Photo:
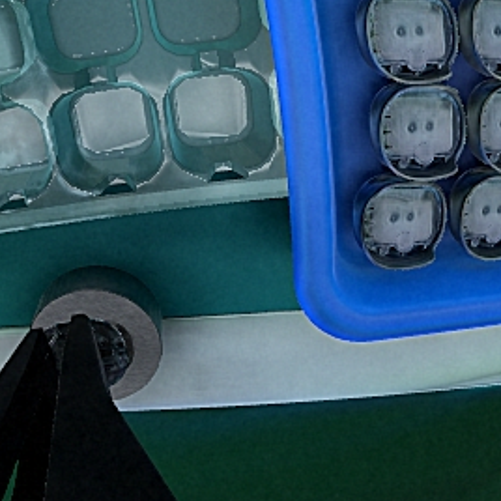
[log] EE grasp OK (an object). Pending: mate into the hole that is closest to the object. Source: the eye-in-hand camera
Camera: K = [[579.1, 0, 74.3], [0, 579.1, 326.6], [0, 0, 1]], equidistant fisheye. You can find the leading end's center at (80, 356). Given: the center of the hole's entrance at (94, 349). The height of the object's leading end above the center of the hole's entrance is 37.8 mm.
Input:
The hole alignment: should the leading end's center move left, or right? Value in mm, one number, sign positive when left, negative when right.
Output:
-3.6

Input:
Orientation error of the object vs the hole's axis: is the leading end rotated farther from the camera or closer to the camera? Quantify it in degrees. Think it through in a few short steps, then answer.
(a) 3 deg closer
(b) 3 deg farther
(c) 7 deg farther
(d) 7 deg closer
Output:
If it were straight, the object would be seen about 34° from end-on
It's seen about 27° from end-on
Its back end leans 34 - 27 = 7° closer to the camera, so its leading end points farther from the camera
Answer: c

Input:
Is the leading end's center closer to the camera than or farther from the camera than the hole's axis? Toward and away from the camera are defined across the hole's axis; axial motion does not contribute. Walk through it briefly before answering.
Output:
Leading end at (80, 356), hole at (94, 349)
Gap along the axis ≈ 37.8 mm
Pushed straight in, it lands at (94, 290)
Its miss has a component of 58.2 px closer to the camera
Scale that way ≈ 2.64 px/mm
Offset = 58.2 / 2.64 = 22.0 mm
Answer: closer
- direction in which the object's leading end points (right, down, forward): [0.10, -0.40, 0.91]
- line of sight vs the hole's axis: 33 deg
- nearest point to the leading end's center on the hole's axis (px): (81, 422)
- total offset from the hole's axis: 22.4 mm
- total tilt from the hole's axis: 7 deg
